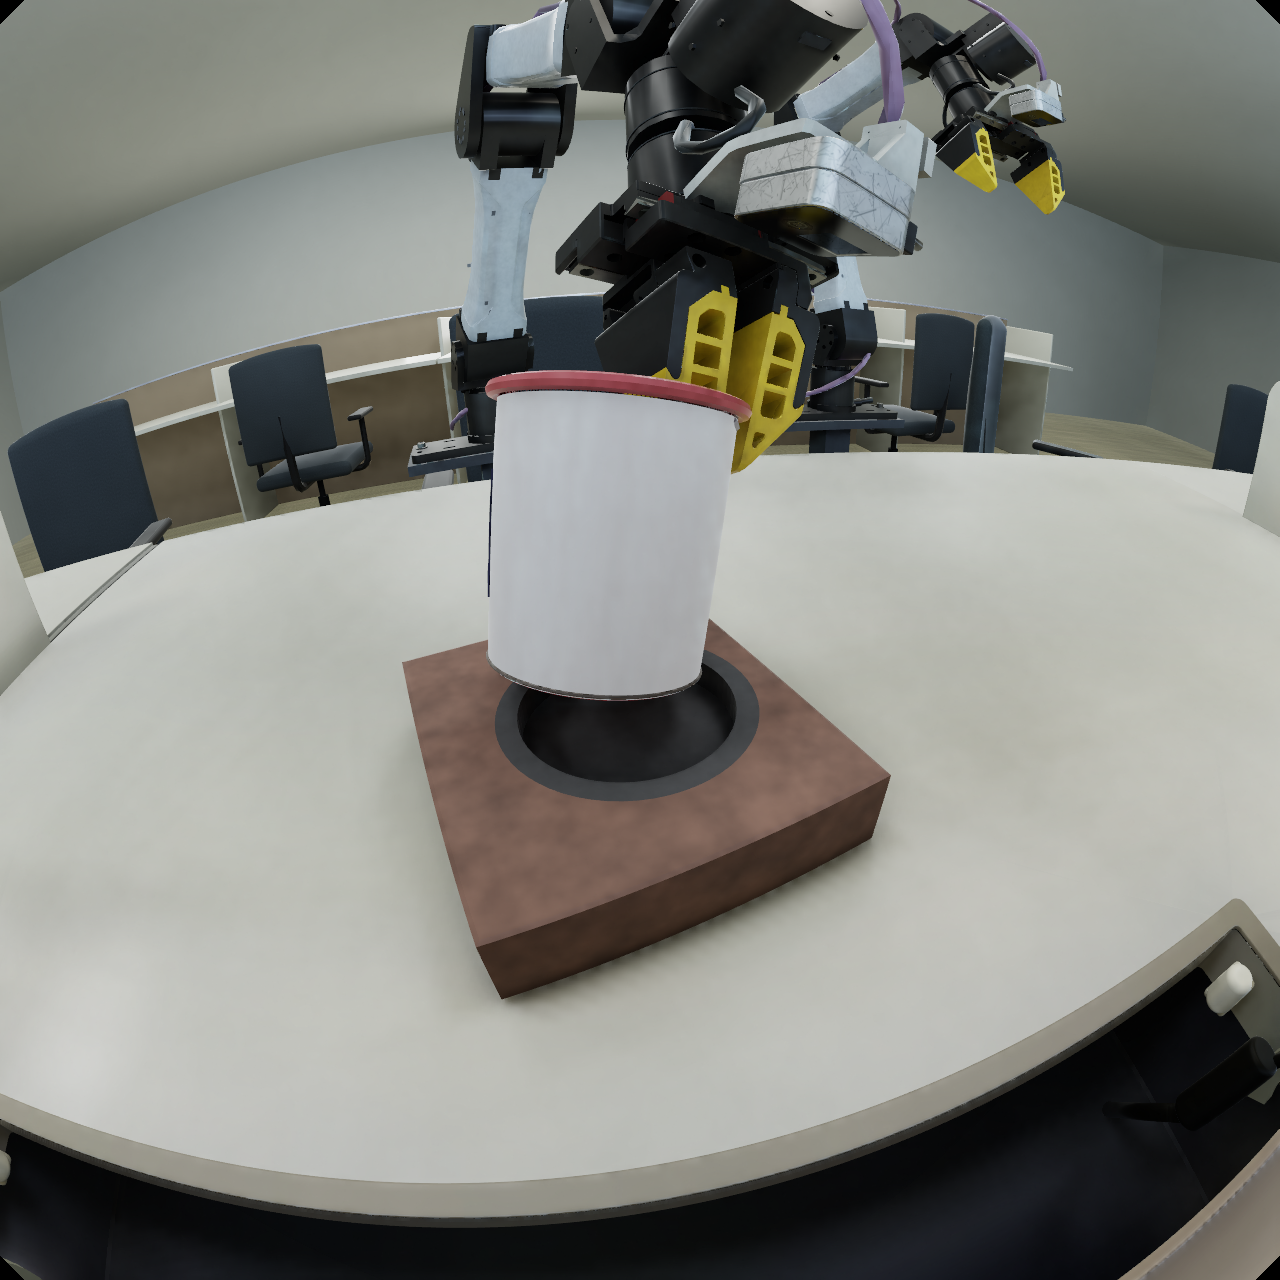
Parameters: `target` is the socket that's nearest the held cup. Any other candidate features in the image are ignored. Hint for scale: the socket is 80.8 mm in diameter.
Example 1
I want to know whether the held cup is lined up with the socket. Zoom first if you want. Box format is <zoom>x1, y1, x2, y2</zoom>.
<zoom>370, 390, 920, 940</zoom>
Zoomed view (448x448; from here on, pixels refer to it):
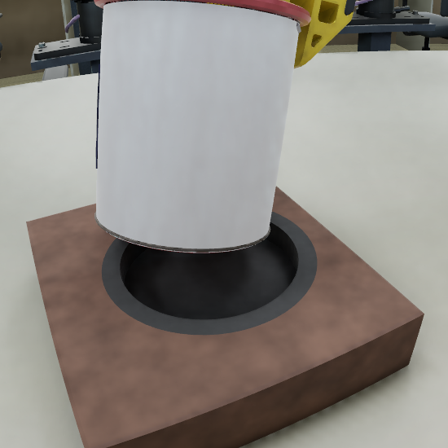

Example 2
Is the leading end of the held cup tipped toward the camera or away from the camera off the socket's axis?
toward

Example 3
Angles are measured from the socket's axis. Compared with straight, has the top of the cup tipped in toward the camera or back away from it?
It has tipped 15 degrees back away from the camera.

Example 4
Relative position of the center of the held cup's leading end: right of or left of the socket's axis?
left

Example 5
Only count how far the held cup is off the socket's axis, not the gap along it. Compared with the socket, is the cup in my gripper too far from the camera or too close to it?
It's too far from the camera.

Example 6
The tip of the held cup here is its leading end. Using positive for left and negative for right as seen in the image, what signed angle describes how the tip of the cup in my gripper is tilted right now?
9°
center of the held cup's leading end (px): (182, 222)
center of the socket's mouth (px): (208, 256)
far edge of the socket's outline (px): (203, 210)
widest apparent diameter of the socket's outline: 179 px
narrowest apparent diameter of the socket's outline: 109 px
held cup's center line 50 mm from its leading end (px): (192, 113)
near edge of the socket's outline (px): (216, 319)
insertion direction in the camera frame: [0.04, 0.86, 0.52]
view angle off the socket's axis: 53 degrees
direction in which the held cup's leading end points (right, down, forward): [-0.10, 0.96, 0.27]
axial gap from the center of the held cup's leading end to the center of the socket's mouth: 12 mm
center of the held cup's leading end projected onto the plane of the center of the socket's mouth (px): (184, 244)
